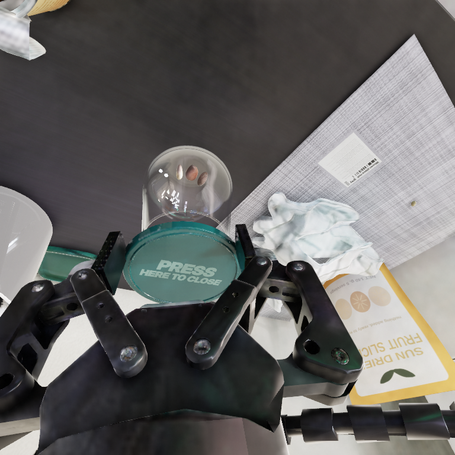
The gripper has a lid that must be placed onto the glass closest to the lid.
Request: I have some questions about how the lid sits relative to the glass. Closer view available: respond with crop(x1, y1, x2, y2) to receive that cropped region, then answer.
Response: crop(100, 170, 270, 340)
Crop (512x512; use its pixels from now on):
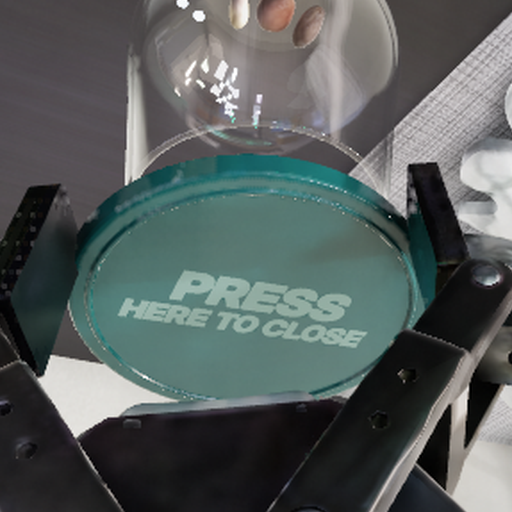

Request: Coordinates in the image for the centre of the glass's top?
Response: [259, 219]

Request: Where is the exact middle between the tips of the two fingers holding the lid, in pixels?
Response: [245, 185]

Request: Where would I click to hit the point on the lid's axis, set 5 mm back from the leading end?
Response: [252, 305]

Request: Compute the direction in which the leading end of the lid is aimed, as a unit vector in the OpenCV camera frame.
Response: [-0.11, -0.64, 0.76]

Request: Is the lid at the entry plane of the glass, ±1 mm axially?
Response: no

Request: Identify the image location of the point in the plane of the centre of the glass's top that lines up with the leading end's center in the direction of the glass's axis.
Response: [257, 218]

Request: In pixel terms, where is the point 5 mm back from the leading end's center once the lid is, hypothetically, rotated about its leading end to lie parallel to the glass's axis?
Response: [251, 306]

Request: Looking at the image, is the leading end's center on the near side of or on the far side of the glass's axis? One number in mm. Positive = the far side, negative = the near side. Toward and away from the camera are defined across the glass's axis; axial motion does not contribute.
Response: -0.4

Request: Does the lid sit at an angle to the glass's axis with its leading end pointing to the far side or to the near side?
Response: far side

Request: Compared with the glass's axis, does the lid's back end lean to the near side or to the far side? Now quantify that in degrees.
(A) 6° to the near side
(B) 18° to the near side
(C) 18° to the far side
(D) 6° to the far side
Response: A

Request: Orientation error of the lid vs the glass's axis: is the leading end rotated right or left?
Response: left
